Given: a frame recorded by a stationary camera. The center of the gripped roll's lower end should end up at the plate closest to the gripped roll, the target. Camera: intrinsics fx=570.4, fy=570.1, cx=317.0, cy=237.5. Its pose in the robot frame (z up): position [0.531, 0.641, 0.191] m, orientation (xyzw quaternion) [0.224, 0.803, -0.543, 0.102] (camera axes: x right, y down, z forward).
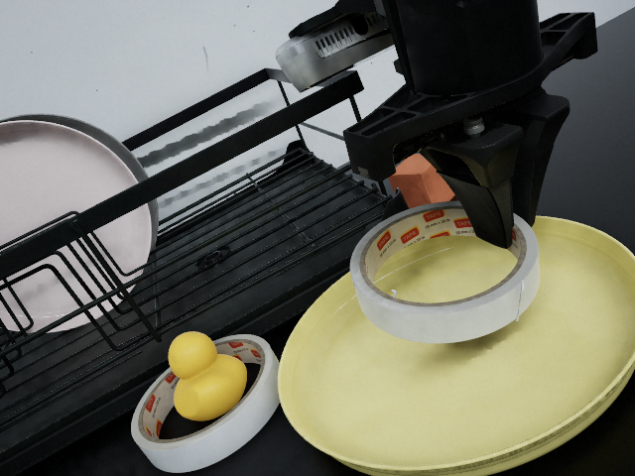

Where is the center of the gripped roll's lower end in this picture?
x=445, y=279
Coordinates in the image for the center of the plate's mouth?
x=442, y=314
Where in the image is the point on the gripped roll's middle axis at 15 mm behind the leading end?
x=441, y=257
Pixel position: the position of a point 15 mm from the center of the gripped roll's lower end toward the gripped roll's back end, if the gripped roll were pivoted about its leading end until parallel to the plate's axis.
x=436, y=256
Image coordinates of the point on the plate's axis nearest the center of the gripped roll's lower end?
x=435, y=298
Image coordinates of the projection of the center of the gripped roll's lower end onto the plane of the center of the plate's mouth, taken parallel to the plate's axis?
x=452, y=295
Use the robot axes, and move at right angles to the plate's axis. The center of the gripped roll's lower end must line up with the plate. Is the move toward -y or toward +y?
+y
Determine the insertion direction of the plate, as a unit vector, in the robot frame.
[0.00, 0.00, -1.00]
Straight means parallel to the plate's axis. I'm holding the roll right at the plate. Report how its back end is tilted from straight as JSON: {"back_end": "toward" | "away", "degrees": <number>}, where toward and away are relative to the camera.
{"back_end": "toward", "degrees": 8}
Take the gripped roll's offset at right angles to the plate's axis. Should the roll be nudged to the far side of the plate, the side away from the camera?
No
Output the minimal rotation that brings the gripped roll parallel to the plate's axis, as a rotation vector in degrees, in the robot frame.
[10, 7, 0]
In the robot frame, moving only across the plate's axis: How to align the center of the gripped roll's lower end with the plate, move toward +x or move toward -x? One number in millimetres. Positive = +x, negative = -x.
11
